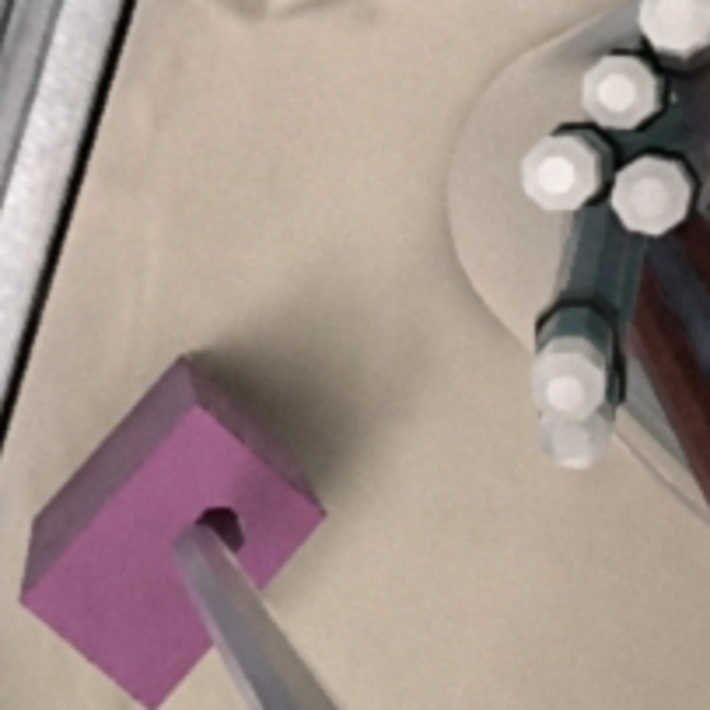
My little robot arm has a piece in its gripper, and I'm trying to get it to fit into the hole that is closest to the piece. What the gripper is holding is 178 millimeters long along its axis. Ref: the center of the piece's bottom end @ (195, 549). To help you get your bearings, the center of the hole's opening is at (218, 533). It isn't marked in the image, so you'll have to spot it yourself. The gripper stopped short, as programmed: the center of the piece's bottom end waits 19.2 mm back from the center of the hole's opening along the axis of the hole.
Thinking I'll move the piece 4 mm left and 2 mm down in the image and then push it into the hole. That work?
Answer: Not yet. That move goes the wrong way. Tilt the piece's rear end 2 degrees left and 5 degrees down in the image, pivoting on its leading end. Move the piece 4 mm right and 2 mm down in the image. Then guide it straight in.
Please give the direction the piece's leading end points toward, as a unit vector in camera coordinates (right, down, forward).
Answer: [-0.19, 0.05, 0.98]
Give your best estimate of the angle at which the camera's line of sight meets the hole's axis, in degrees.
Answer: 13
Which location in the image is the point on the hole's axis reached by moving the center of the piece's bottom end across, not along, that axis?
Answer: (226, 564)
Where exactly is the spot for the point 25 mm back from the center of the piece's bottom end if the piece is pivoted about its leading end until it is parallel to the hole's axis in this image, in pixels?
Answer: (204, 595)
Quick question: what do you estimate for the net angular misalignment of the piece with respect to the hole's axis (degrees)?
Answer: 5
